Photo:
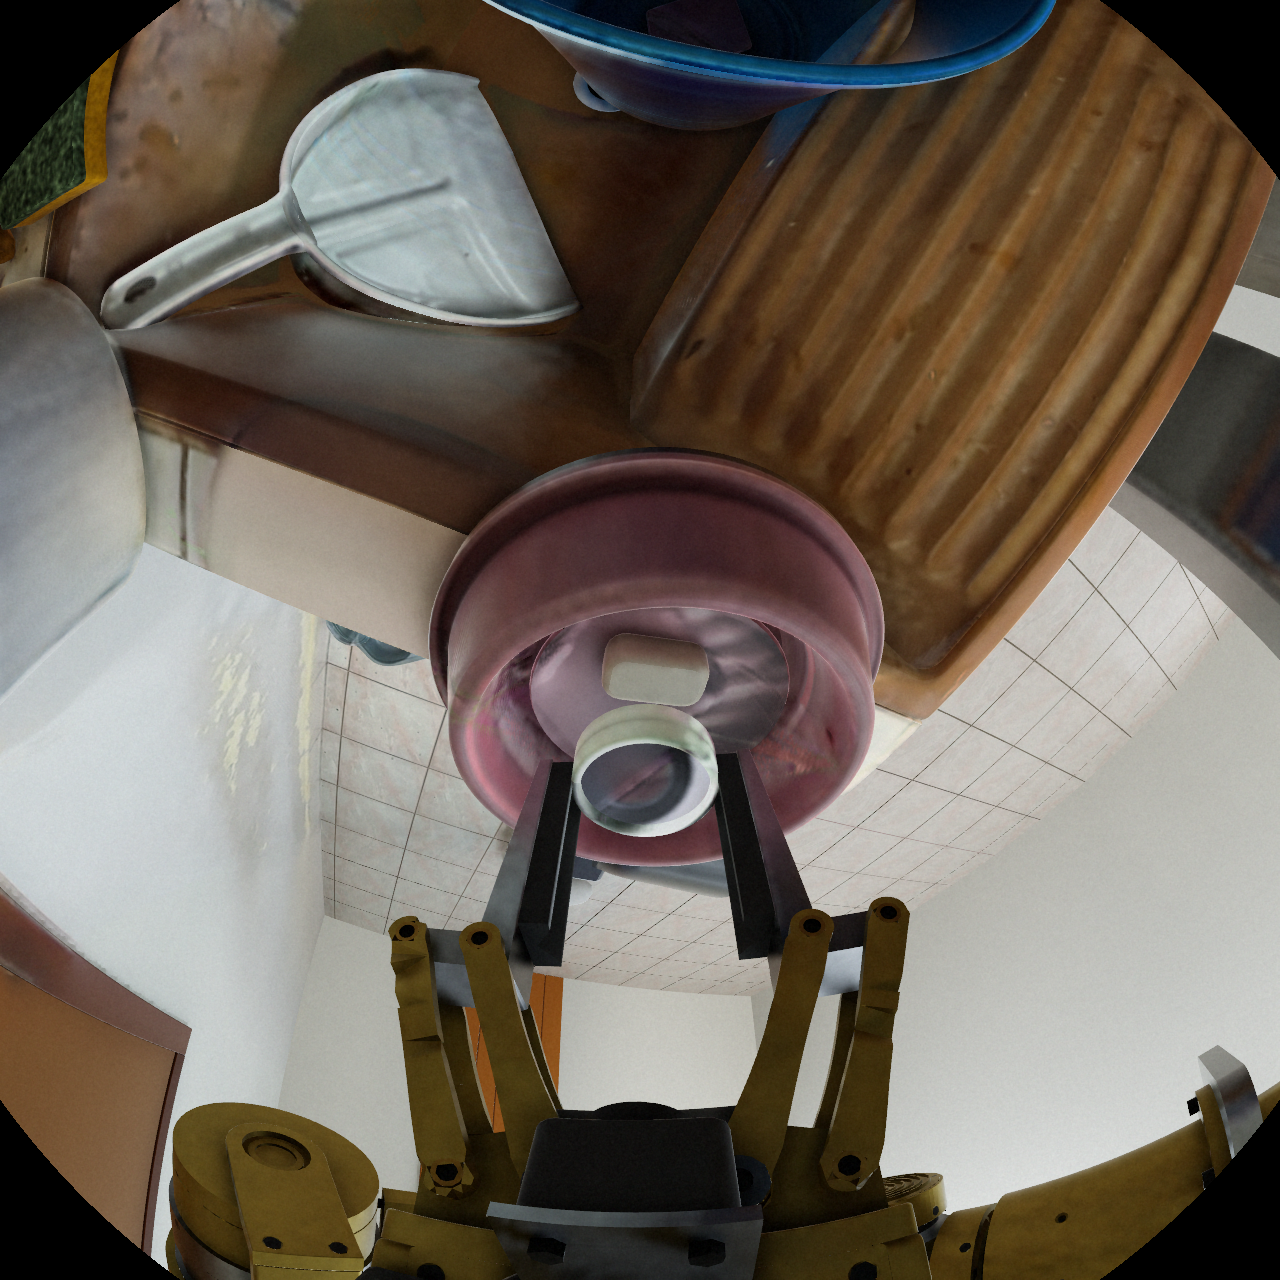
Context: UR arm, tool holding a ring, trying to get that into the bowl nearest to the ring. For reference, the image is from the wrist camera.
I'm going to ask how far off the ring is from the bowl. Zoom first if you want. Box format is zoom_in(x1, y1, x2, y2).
zoom_in(180, 300, 970, 1090)
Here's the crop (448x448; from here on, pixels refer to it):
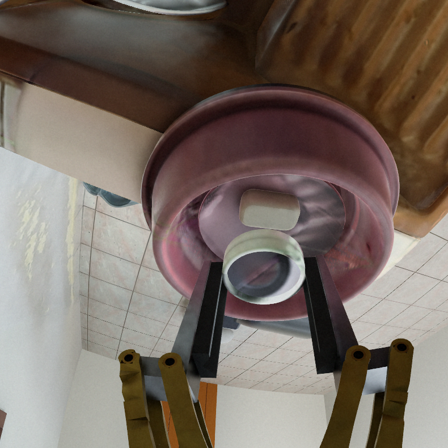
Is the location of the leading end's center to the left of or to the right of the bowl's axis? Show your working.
Leading end at (263, 259), bowl at (275, 265)
Gap along the axis ≈ 9.8 mm
Pushed straight in, it lands at (263, 247)
Its miss has a component of 10.7 px to the left
Scale that way ≈ 1.54 px/mm
Offset = 10.7 / 1.54 = 6.9 mm
Answer: Left
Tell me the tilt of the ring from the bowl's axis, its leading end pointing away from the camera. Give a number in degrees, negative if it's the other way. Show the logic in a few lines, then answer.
Leading end at (263, 259)
10 mm back along its center line: (263, 271)
If it were straight, that would be at (264, 272)
The difference has a component of 1.3 px nearer to the camera
At about 1.04 px/mm, that's 1.3 / 1.04 = 1.2 mm
Its rear end leans asin(1.2 / 10) = 7° that way, so its leading end points further from the camera
Answer: 7
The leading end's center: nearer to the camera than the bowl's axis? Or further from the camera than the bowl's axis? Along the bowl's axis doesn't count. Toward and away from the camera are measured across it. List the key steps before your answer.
Leading end at (263, 259), bowl at (275, 265)
Gap along the axis ≈ 9.8 mm
Pushed straight in, it lands at (263, 247)
Its miss has a component of 18.9 px nearer to the camera
Scale that way ≈ 0.99 px/mm
Offset = 18.9 / 0.99 = 19.1 mm
Answer: Nearer
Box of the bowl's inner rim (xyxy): [164, 174, 381, 318]
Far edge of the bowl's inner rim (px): (276, 319)
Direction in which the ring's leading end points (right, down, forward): [0.00, -0.51, 0.86]
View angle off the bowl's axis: 51°
